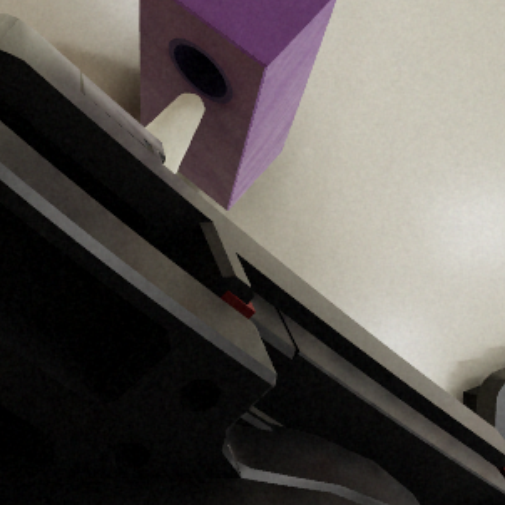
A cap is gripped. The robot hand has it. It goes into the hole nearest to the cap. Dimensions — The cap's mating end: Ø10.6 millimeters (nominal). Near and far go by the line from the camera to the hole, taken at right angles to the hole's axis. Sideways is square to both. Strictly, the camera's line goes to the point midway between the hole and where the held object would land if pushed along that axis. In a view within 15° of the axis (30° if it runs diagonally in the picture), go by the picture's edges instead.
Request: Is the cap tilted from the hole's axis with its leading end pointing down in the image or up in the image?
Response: up
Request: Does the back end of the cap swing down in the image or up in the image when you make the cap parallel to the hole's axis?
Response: up
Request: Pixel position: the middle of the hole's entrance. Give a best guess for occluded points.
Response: (199, 71)
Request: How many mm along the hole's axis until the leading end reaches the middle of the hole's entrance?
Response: 4.3 mm
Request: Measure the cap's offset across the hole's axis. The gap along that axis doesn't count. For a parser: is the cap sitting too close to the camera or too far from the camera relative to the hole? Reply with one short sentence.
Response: It is too far from the camera.
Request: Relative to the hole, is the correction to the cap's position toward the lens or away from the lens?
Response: Toward the lens
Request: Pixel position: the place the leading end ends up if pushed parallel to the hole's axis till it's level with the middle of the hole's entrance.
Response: (208, 86)
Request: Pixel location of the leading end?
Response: (195, 98)
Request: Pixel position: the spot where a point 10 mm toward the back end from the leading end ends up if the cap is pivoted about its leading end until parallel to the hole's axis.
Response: (164, 129)
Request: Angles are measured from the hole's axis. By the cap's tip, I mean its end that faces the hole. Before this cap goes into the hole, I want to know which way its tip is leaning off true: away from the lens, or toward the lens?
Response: Away from the lens
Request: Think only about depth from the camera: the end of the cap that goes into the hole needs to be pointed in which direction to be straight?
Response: Toward the camera
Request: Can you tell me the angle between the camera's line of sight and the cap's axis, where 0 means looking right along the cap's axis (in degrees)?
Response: 50.6°
